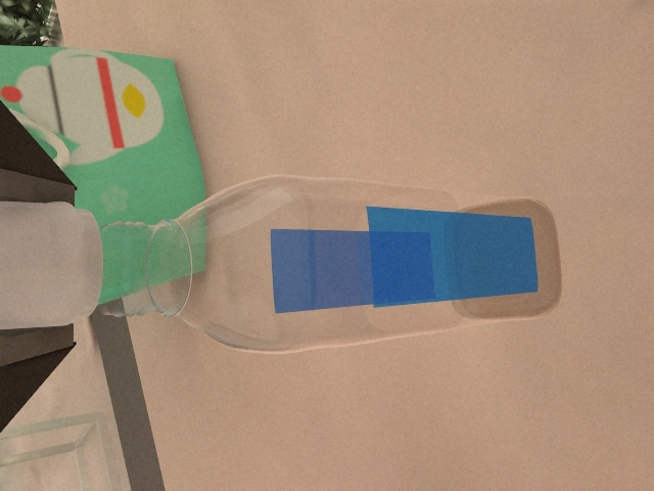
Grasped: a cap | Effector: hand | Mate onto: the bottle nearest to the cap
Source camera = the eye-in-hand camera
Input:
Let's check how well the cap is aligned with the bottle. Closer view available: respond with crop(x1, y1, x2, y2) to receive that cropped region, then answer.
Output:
crop(0, 150, 230, 380)
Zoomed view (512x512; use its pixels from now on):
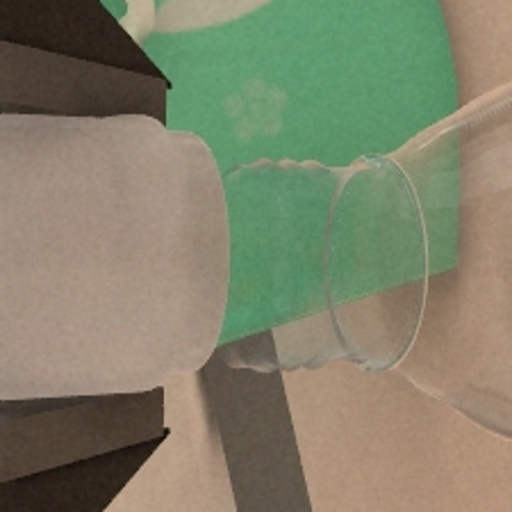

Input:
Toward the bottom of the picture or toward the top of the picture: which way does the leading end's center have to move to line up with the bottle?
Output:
Down

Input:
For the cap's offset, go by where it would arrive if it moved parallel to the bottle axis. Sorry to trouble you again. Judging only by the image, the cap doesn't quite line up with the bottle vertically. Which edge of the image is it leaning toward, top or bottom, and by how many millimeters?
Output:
Top, 1.8 mm

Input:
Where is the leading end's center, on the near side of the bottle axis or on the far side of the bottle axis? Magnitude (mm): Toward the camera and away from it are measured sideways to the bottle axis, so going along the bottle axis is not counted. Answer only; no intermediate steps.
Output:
Near side, 0.4 mm

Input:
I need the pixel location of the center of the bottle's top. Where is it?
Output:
x=251, y=265

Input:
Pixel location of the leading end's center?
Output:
x=189, y=252

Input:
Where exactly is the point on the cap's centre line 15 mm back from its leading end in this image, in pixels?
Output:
x=51, y=254

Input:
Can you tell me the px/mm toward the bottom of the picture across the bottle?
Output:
8.0

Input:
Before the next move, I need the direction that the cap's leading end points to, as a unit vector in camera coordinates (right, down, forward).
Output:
[0.76, 0.00, 0.65]

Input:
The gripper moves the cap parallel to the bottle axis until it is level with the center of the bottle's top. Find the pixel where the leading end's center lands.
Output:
x=252, y=251

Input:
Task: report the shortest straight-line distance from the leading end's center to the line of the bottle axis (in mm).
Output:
1.9 mm
